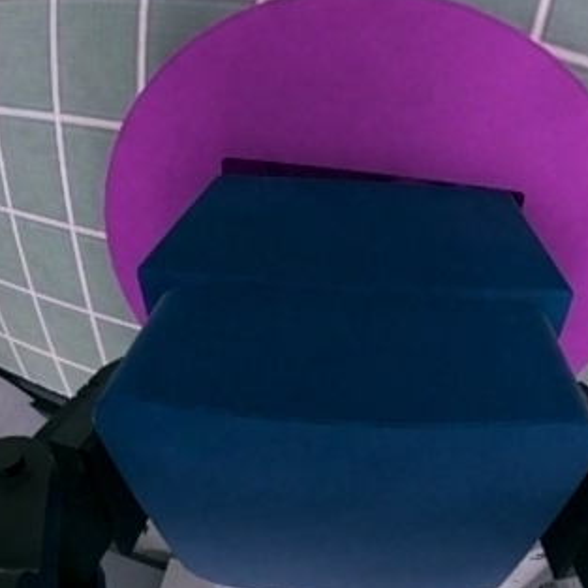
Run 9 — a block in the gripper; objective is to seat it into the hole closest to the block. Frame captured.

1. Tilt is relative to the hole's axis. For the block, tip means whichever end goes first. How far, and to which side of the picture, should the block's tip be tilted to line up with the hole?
3° to the right
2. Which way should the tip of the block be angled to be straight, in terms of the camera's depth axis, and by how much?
Toward the camera, 4°
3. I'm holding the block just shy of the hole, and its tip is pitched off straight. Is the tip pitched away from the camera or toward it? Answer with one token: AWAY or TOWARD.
AWAY
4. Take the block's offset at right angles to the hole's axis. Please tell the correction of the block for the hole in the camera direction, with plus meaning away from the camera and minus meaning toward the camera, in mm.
+1.0 mm
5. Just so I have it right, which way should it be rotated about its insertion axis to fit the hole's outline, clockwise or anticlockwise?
Clockwise
